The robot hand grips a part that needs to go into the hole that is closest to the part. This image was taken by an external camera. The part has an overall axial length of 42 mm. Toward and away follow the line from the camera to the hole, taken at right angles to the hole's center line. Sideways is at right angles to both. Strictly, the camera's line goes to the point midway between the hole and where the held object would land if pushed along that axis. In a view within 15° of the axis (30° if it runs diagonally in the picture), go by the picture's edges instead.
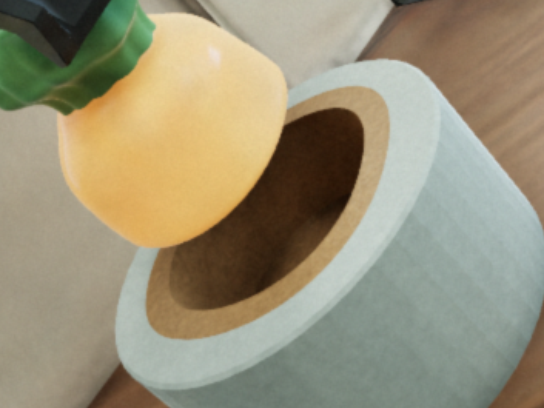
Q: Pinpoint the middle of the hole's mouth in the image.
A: (265, 203)
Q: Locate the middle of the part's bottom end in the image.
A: (208, 153)
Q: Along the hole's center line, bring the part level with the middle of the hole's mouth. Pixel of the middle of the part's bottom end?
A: (239, 184)
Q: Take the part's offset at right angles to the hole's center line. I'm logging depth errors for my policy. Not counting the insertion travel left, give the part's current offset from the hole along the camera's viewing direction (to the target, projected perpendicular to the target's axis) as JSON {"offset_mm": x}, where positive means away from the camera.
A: {"offset_mm": 12}
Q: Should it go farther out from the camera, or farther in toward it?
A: Farther in toward the camera, 12 mm.
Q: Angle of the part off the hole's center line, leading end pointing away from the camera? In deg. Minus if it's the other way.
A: 5.9
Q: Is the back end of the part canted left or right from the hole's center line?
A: Left
